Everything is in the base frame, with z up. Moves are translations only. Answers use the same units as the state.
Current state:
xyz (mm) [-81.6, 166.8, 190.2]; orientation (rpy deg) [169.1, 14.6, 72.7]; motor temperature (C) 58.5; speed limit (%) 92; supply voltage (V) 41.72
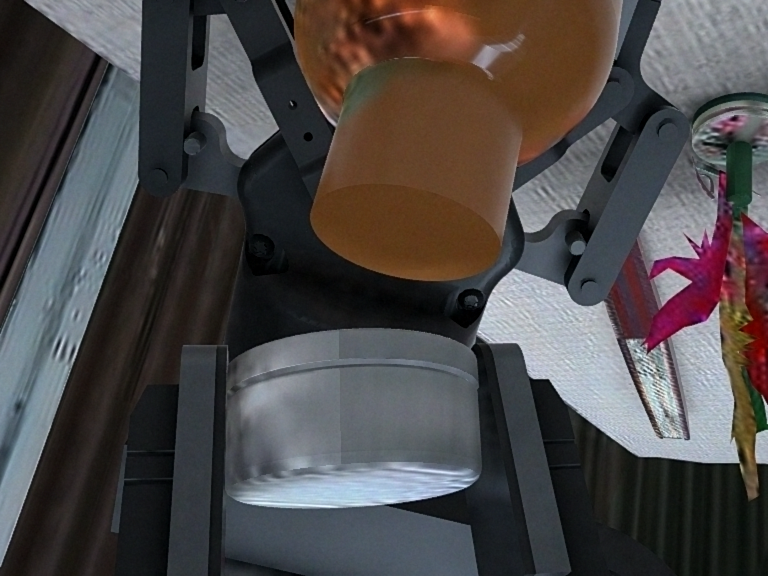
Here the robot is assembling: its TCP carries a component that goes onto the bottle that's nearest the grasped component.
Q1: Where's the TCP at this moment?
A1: [-81.6, 166.8, 190.2]
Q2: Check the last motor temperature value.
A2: 58.5 C
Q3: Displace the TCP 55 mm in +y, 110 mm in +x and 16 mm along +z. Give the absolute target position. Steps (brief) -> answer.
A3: Now at [-81.6, 166.8, 190.2]
Move by [110.0, 55.0, 16.0]
x: -81.6 + 110.0 = 28.4
y: 166.8 + 55.0 = 221.8
z: 190.2 + 16.0 = 206.2
Answer: [28.4, 221.8, 206.2]
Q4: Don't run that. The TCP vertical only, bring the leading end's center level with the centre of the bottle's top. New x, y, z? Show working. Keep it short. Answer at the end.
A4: Now at [-81.6, 166.8, 190.2]
Move by [0.0, 0.0, -26.1]
x: -81.6 + 0.0 = -81.6
y: 166.8 + 0.0 = 166.8
z: 190.2 - 26.1 = 164.1
Answer: [-81.6, 166.8, 164.1]
